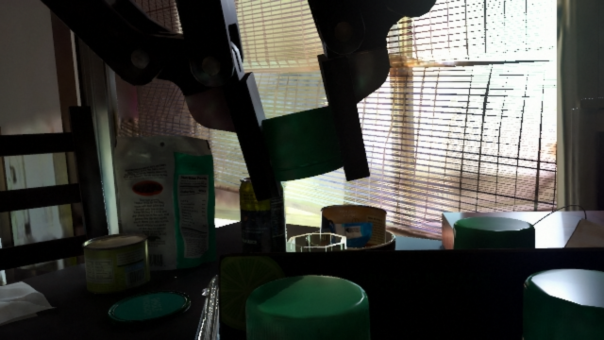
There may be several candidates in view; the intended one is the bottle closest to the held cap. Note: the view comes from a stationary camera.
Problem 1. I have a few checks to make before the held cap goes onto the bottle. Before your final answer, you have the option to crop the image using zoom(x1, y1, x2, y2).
zoom(170, 50, 390, 270)
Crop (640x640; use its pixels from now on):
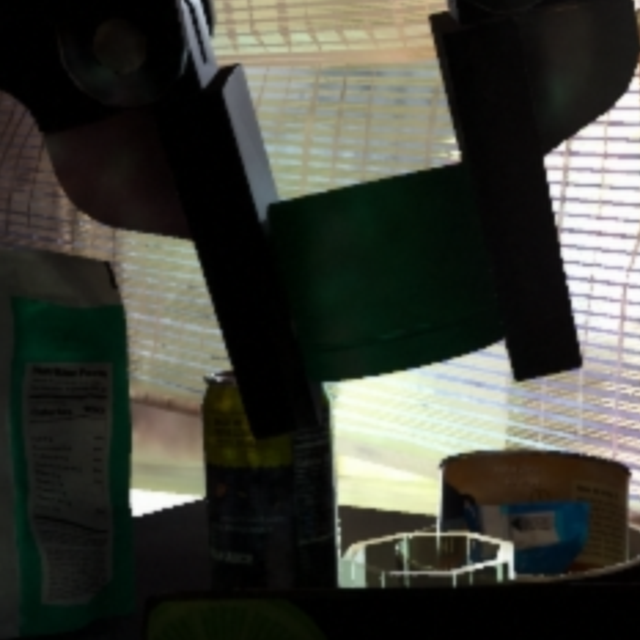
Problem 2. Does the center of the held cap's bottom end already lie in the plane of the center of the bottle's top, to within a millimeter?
no
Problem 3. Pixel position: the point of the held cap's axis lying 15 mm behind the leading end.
(374, 225)
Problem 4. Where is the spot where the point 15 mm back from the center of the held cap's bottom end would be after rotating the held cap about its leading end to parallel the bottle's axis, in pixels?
(397, 222)
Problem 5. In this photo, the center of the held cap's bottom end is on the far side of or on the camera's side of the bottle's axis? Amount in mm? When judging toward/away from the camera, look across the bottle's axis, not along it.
far side, 1.2 mm
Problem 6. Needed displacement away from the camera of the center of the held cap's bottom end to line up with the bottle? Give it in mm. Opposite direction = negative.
-1.2
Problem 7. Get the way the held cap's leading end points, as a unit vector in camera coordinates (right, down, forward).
[0.21, 0.97, 0.13]
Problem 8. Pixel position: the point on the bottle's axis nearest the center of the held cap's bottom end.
(419, 356)
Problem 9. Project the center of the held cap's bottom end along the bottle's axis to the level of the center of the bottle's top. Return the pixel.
(411, 550)
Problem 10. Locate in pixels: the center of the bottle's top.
(427, 552)
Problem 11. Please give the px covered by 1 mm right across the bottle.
8.8
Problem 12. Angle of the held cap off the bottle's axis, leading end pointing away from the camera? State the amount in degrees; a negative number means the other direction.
+3
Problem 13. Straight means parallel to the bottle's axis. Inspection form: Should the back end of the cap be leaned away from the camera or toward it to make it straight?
The back end should be leaned 3° away from the camera.
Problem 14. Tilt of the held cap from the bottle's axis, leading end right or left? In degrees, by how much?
right, 10°
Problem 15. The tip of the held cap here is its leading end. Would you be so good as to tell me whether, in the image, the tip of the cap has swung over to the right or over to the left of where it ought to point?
It has swung 10° over to the right.
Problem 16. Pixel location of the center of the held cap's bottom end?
(402, 355)
